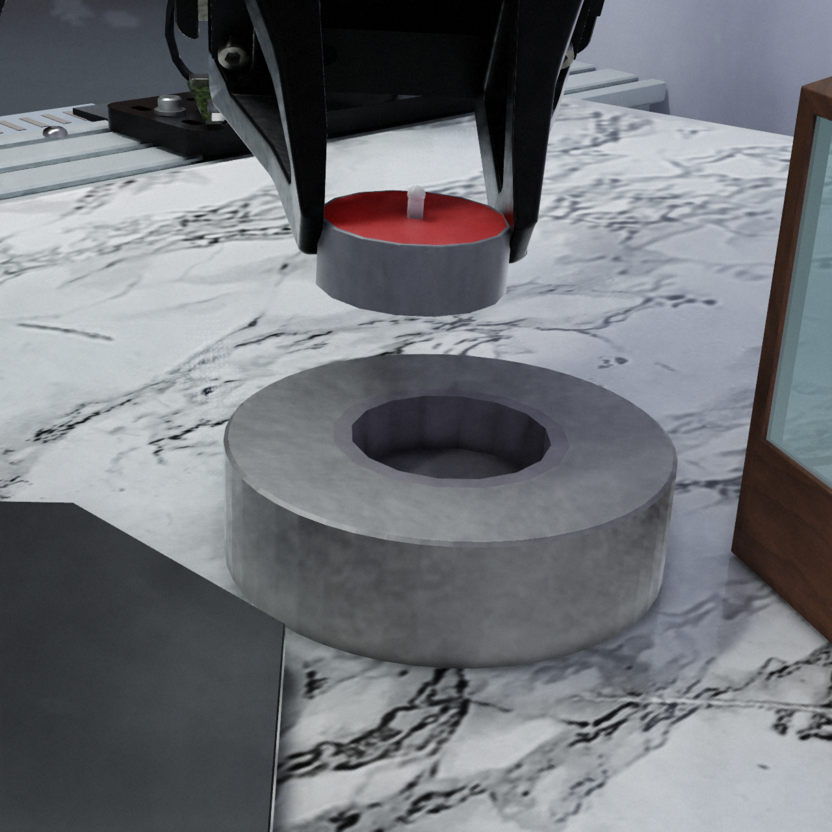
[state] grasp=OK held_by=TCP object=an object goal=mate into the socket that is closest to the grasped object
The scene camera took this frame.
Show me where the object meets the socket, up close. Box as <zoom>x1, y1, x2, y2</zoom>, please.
<zoom>170, 10, 670, 510</zoom>
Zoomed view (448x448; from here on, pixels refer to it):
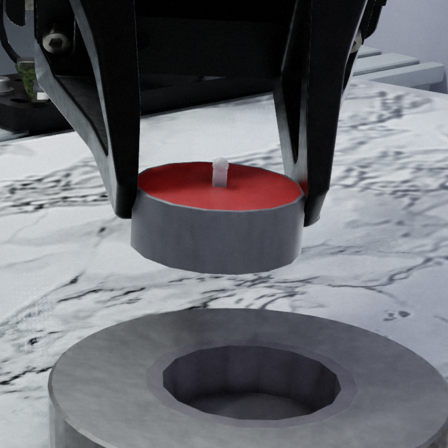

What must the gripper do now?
Move the object 10 mm right and 16 mm towards the camera. Then slide it straight in.
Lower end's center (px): (215, 245)
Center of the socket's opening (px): (251, 380)
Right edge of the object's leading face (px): (301, 251)
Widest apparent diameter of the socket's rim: 177 px
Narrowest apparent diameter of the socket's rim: 73 px
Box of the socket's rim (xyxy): [162, 345, 339, 420]
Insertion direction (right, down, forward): [-0.04, 0.91, 0.40]
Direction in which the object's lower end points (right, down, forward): [-0.07, 0.91, 0.41]
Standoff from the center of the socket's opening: 26 mm
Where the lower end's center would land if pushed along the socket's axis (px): (210, 350)
